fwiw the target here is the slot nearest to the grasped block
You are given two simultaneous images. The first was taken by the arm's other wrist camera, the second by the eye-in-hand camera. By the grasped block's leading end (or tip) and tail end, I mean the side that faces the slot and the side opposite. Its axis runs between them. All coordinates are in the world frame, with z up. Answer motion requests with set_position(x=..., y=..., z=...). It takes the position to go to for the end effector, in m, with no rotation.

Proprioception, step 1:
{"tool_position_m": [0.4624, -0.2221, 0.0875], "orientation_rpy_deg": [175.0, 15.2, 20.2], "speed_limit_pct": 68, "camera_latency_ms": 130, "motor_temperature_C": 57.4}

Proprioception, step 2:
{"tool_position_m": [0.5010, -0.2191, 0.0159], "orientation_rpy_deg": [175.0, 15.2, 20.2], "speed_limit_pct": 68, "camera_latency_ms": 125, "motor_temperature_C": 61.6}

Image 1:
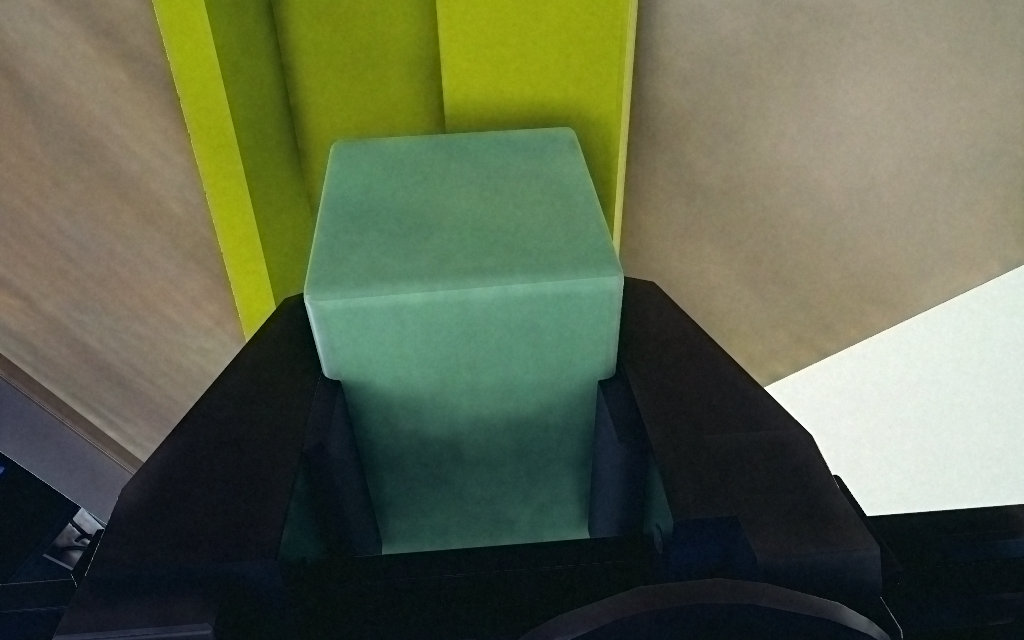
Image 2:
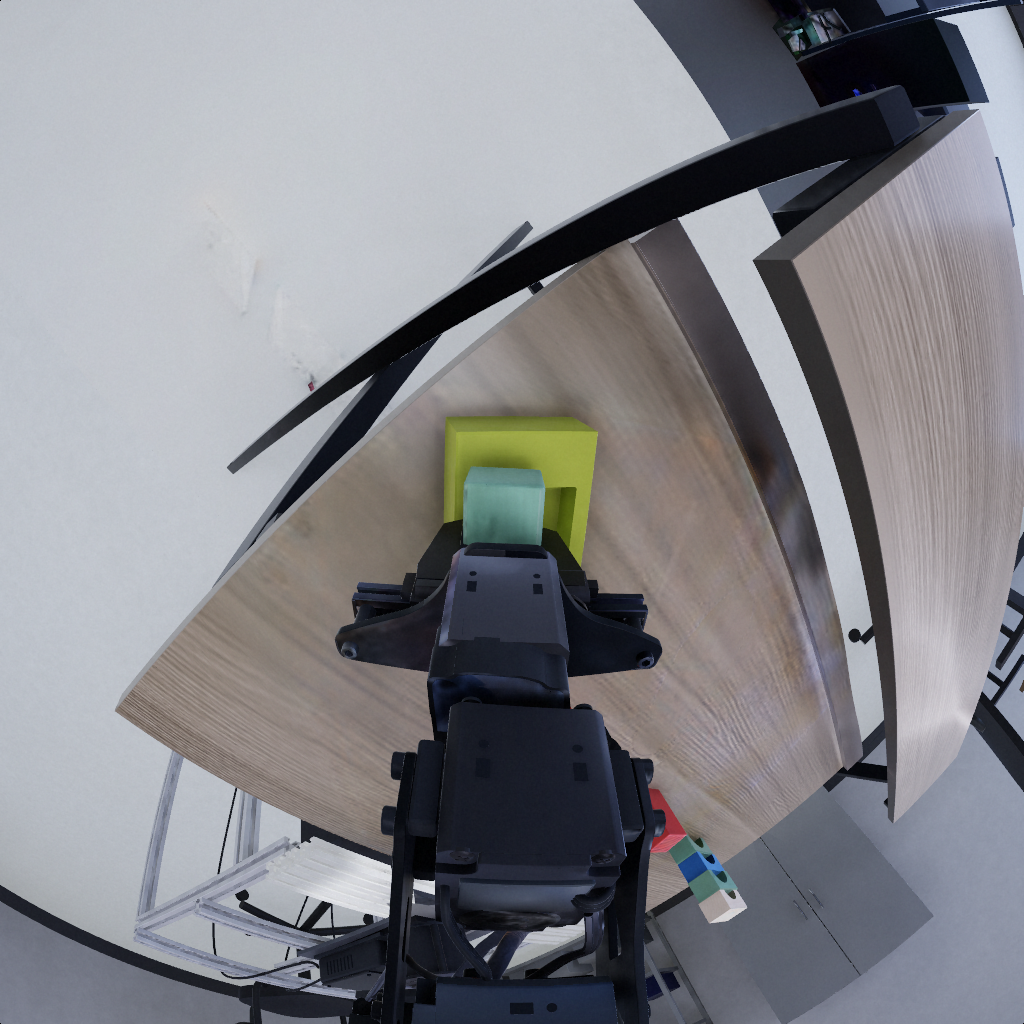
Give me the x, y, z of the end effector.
[0.5010, -0.2191, 0.0159]

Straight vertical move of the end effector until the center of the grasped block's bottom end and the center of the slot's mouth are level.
set_position(x=0.5010, y=-0.2191, z=0.0062)
